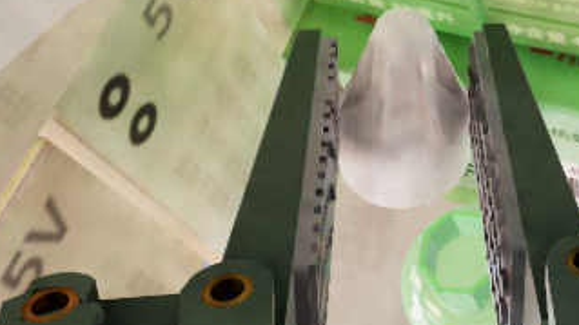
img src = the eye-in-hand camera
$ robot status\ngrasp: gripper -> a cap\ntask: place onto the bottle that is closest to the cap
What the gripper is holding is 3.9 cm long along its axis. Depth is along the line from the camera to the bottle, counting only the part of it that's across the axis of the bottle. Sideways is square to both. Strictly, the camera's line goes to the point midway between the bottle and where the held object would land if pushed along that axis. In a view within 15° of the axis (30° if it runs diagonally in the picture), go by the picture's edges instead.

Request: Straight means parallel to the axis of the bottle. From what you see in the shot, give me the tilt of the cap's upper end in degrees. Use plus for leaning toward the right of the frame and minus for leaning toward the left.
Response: 15°
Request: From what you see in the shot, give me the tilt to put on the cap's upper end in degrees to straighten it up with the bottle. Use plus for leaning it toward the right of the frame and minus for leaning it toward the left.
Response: -15°
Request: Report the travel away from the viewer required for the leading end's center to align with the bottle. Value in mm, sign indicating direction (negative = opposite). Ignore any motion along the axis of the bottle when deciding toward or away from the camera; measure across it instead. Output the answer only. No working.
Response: -8.1
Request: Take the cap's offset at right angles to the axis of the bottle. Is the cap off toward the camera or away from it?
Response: away
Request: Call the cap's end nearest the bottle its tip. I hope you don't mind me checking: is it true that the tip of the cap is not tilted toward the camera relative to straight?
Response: No
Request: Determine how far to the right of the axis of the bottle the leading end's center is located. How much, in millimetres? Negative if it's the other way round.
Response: -1.2
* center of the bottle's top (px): (461, 251)
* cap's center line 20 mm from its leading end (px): (403, 91)
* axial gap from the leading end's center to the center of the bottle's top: 50.1 mm
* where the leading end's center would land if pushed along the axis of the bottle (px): (442, 225)
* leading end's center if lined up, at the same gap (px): (426, 182)
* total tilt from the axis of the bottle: 18°
